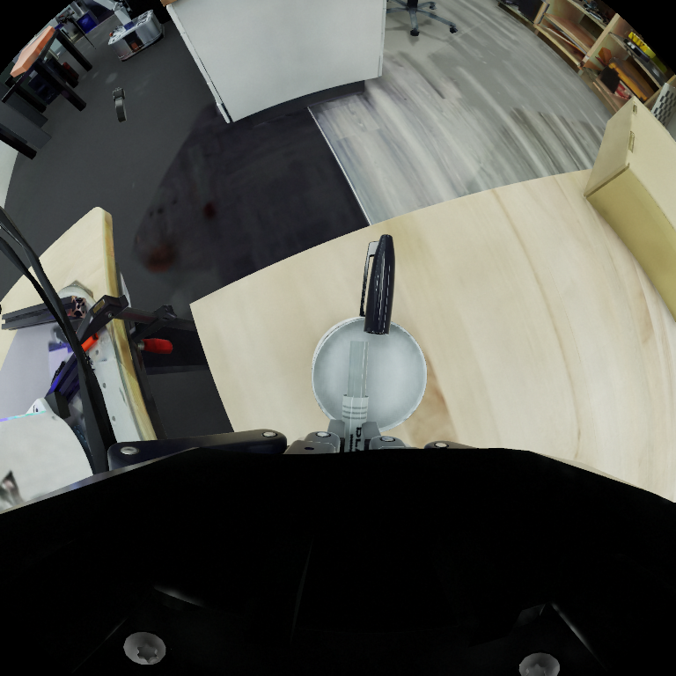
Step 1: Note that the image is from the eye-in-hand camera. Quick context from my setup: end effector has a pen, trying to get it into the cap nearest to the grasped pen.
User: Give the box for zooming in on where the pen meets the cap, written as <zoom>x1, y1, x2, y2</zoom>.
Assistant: <zoom>290, 320, 400, 430</zoom>
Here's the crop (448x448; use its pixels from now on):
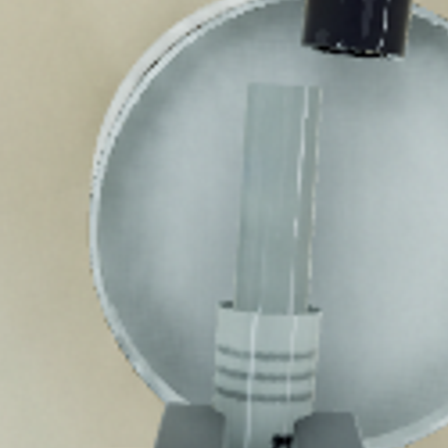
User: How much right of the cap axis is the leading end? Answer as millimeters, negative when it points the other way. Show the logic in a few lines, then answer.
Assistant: Leading end at [283, 86], cap at [352, 53]
Gap along the axis ≈ 5.1 mm
Pushed straight in, it lands at [289, 44]
Its miss has a component of 63.9 px left
Scale that way ≈ 8.32 px/mm
Offset = 63.9 / 8.32 = 7.7 mm
Answer: -7.7
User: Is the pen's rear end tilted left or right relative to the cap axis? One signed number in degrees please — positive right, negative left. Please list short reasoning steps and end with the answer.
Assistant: Leading end at [283, 86]
30 mm back along its center line: [268, 335]
If it were straight, that would be at [250, 333]
The difference has a component of 17.6 px right
At about 8.32 px/mm, that's 17.6 / 8.32 = 2.1 mm
Its rear end leans asin(2.1 / 30) = 4° that way, so its leading end points left
Answer: 4
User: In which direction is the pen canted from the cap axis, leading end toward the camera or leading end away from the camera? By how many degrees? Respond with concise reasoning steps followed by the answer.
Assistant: If it were straight, the pen would be seen about 88° from end-on
It's seen about 87° from end-on
Its rear end leans 88 - 87 = 1° toward the camera, so its leading end points away from the camera
Answer: Away, 1 degree
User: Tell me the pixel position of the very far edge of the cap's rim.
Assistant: [351, 55]
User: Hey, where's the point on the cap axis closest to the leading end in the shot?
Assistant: [347, 94]
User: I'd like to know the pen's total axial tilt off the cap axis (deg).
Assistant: 4 degrees
